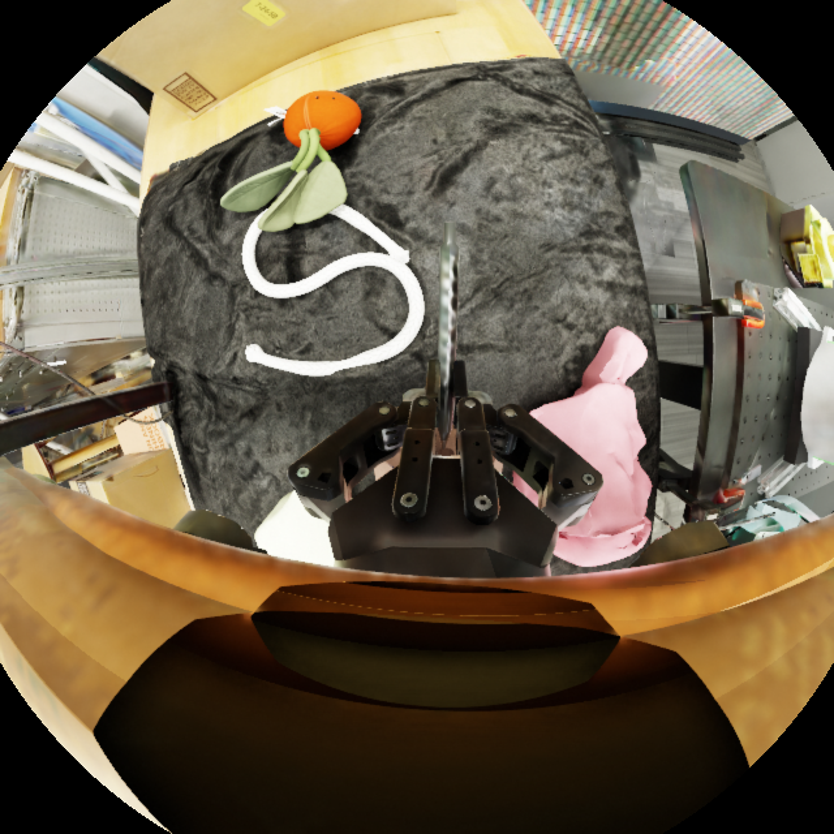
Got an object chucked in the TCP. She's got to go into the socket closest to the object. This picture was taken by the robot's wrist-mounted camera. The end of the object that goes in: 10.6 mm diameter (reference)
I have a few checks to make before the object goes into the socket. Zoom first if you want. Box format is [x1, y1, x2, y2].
[360, 370, 500, 510]
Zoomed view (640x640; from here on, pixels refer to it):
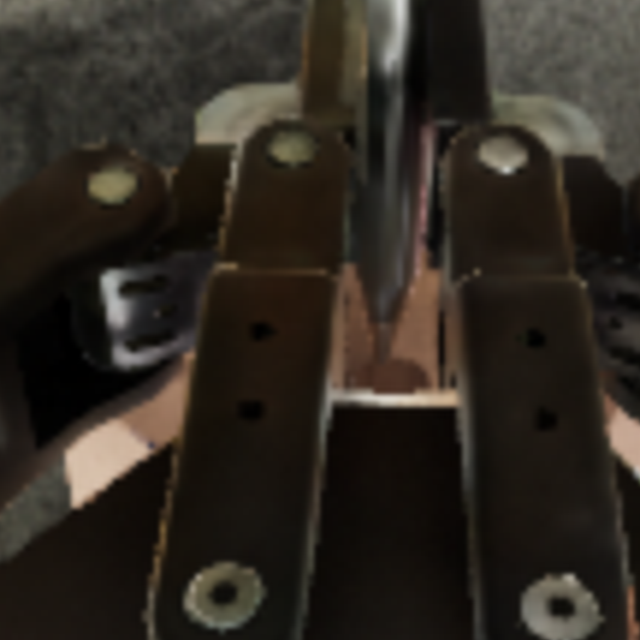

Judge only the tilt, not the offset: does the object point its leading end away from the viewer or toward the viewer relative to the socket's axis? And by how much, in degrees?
0 degrees

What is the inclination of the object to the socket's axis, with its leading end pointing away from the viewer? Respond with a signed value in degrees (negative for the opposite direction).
0

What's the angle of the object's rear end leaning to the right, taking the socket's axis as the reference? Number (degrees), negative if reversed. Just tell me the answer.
1

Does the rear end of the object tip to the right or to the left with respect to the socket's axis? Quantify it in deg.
1 degree right

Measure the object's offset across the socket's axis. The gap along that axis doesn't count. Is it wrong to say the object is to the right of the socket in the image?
Yes

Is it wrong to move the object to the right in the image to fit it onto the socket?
No

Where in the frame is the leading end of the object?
(381, 360)

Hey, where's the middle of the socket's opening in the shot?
(391, 383)

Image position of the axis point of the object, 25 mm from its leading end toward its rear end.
(387, 226)

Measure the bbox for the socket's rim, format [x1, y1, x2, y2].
[351, 357, 431, 411]

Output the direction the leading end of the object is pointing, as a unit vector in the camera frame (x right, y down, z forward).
[0.01, 0.81, 0.59]

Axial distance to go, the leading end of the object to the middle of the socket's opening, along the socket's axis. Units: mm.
3 mm

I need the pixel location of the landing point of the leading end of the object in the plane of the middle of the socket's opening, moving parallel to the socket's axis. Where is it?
(381, 374)

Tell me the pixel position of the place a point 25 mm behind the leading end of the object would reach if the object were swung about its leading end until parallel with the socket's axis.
(383, 225)
